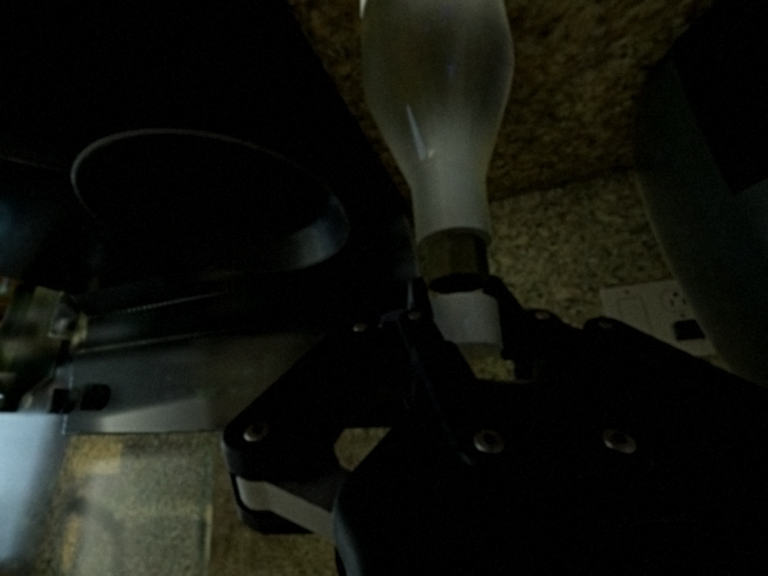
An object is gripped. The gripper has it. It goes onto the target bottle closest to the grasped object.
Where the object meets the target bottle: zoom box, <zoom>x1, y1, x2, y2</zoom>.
<zoom>390, 250, 530, 390</zoom>
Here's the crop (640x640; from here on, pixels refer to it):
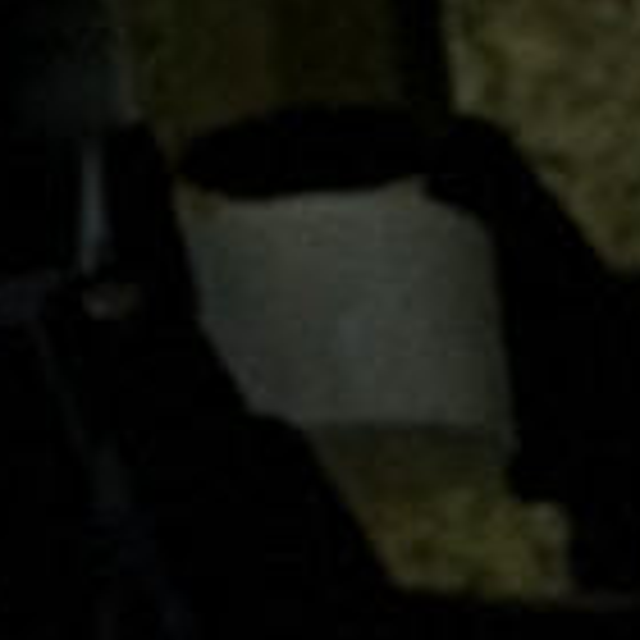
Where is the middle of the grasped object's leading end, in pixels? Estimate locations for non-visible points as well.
(318, 264)
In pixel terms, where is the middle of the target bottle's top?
(312, 156)
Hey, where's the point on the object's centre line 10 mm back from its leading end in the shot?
(329, 367)
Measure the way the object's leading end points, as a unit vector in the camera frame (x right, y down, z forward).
[-0.01, -0.90, 0.43]
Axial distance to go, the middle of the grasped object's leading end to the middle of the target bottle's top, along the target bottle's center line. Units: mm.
6 mm
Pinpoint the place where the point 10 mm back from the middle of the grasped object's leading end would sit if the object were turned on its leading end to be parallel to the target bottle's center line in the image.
(329, 370)
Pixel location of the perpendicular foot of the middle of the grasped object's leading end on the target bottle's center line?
(319, 225)
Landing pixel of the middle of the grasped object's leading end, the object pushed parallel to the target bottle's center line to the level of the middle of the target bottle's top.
(311, 200)
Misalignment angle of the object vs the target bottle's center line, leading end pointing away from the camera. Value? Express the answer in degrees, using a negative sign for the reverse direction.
4
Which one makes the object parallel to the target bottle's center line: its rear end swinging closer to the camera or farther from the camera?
Farther
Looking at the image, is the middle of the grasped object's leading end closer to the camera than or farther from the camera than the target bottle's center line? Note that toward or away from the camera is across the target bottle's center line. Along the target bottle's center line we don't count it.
Farther
